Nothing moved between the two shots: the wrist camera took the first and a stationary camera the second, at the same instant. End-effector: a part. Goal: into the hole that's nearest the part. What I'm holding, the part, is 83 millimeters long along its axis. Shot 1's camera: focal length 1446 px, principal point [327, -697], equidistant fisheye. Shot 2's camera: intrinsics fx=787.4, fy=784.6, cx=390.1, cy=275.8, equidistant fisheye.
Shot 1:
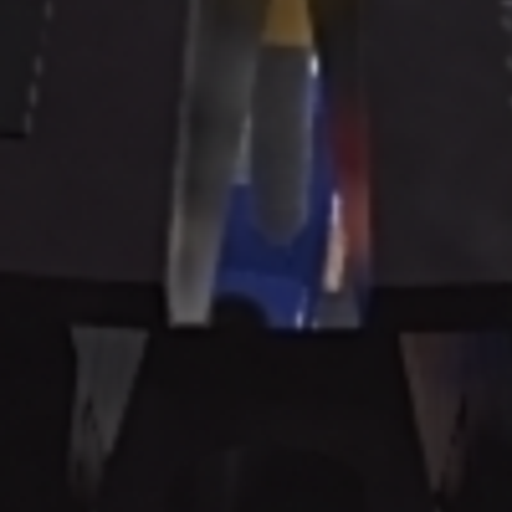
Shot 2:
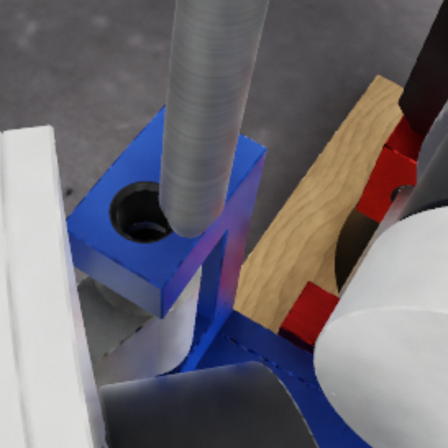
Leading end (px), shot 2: [188, 222]
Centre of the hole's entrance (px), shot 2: [145, 211]

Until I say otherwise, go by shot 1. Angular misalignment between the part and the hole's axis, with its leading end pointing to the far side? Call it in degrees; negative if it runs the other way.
-1.0
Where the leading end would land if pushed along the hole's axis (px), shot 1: [278, 270]
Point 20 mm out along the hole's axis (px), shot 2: [146, 113]
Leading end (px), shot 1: [278, 231]
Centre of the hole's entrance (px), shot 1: [232, 323]

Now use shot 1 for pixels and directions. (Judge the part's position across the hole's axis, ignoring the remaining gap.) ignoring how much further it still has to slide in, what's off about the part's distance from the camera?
it's too far
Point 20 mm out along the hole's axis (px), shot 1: [228, 258]

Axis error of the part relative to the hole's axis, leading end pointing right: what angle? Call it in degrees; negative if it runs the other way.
-0.5
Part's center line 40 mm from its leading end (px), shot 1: [281, 53]
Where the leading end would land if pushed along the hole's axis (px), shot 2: [184, 271]
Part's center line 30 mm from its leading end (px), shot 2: [216, 33]
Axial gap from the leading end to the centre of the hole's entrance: 11.6 mm
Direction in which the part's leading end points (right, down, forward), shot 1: [-0.03, 0.91, 0.42]

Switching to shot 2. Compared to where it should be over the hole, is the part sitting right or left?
right

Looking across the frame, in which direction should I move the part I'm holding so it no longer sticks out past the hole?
To the left.

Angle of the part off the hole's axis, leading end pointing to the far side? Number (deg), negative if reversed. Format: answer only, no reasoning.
0.8
